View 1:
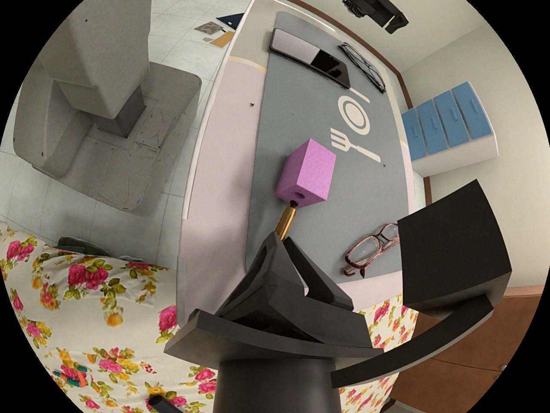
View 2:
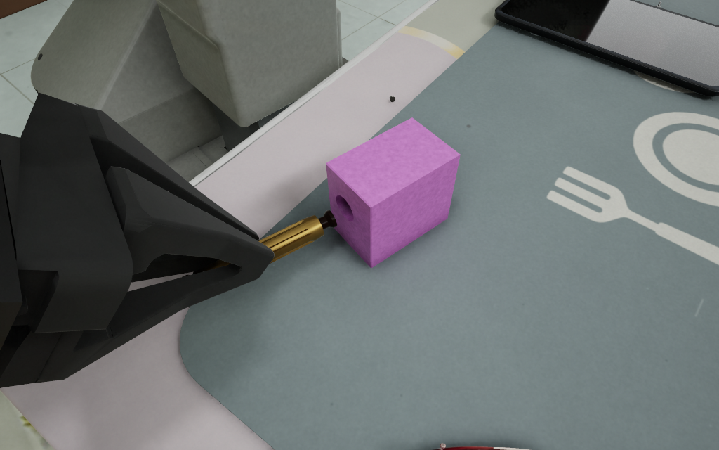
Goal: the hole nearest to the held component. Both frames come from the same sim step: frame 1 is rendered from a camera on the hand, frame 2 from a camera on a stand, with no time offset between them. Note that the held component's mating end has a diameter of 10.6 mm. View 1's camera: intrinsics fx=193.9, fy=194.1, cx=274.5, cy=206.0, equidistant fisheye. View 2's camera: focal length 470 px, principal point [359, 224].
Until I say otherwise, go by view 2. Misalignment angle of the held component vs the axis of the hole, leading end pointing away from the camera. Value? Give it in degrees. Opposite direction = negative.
-5.7
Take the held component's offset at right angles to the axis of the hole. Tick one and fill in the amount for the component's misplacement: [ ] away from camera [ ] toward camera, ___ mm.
Away from camera, 2 mm
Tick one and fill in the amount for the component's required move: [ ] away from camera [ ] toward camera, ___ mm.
Toward camera, 2 mm
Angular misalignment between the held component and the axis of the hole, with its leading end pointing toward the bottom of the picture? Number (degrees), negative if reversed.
3.7
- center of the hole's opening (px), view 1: [297, 195]
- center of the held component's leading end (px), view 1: [294, 202]
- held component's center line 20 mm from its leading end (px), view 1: [285, 222]
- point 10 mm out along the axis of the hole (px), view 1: [294, 205]
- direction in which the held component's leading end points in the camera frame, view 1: [0.42, -0.86, 0.29]
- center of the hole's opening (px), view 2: [344, 208]
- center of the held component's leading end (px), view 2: [333, 217]
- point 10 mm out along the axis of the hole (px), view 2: [325, 219]
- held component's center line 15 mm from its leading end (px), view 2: [302, 233]
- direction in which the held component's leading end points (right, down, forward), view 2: [0.86, -0.44, 0.27]
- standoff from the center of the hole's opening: 6 mm
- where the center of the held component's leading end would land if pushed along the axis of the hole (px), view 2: [344, 211]
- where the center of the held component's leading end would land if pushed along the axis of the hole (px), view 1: [296, 195]
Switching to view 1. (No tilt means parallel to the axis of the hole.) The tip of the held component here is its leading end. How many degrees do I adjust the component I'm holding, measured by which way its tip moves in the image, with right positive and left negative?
-6.8°
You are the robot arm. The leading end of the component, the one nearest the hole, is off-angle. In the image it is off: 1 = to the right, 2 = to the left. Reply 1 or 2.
1
